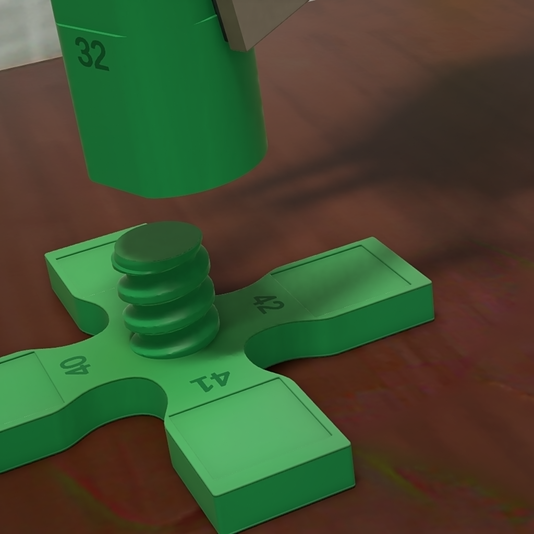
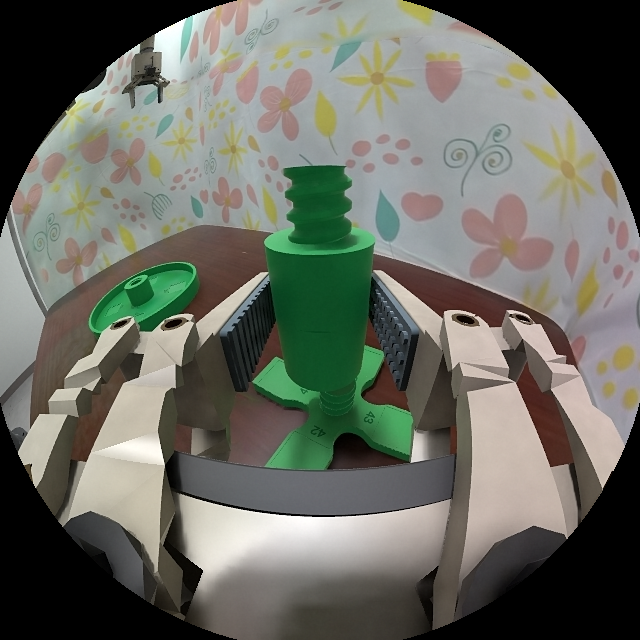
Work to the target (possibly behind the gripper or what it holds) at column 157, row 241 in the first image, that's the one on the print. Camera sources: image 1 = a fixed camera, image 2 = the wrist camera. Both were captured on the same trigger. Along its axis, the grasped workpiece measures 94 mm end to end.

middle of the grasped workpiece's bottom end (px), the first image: [177, 156]
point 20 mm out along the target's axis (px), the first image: [143, 165]
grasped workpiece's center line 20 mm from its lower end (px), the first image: [163, 75]
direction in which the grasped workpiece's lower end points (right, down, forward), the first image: [0.12, 0.86, 0.50]
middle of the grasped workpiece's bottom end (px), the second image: [323, 360]
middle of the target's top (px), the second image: [337, 381]
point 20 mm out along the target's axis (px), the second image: [339, 360]
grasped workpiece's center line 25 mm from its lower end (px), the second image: [322, 323]
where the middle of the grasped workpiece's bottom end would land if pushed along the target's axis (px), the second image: [323, 384]
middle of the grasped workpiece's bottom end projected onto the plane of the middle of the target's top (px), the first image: [192, 243]
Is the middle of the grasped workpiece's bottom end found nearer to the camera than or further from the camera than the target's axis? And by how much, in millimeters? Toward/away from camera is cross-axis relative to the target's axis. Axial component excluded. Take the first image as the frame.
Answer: 4.5 mm nearer
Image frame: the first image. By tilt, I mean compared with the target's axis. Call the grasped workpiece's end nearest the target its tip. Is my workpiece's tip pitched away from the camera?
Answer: Yes.
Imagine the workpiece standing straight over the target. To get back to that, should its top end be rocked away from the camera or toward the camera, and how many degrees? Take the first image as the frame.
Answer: Away from the camera, 2 degrees.
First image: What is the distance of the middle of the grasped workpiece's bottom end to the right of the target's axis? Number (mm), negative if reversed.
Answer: 8.1
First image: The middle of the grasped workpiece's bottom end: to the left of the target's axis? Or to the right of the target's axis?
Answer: right
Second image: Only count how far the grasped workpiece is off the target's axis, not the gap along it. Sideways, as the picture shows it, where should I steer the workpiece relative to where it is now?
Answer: Further right
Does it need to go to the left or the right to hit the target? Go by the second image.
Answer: right
